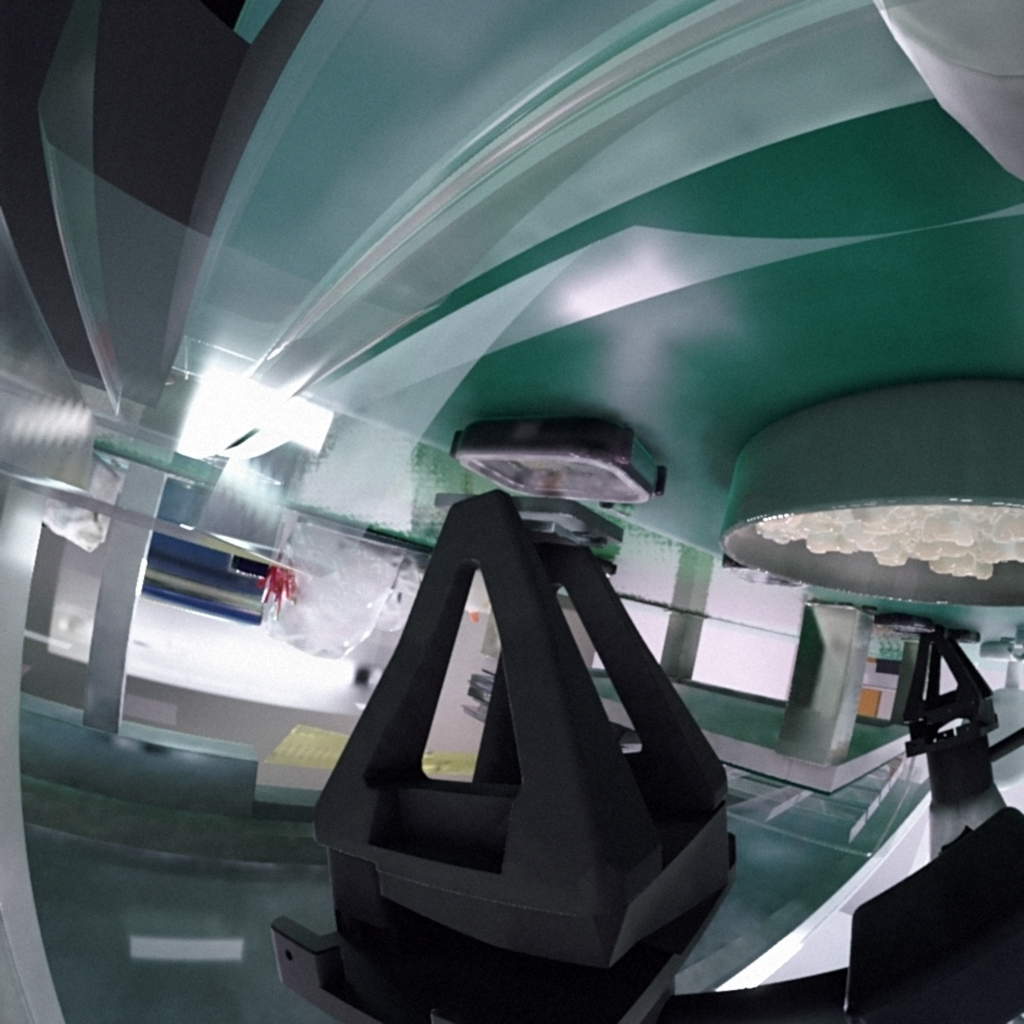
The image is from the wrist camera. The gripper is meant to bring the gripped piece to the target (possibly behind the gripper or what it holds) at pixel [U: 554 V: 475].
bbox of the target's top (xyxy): [469, 453, 640, 495]
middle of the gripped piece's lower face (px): [530, 512]
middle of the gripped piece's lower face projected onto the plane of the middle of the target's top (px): [539, 469]
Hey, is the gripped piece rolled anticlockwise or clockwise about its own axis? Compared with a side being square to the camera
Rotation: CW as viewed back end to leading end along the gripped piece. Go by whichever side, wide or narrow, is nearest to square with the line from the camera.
anticlockwise
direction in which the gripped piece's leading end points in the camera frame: [0.19, -0.97, 0.18]
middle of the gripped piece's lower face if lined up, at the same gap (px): [546, 517]
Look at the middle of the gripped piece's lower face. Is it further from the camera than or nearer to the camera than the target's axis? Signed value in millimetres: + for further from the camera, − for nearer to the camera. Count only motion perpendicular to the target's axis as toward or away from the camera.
-2.8
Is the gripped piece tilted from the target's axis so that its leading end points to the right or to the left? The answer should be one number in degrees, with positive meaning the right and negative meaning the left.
-1
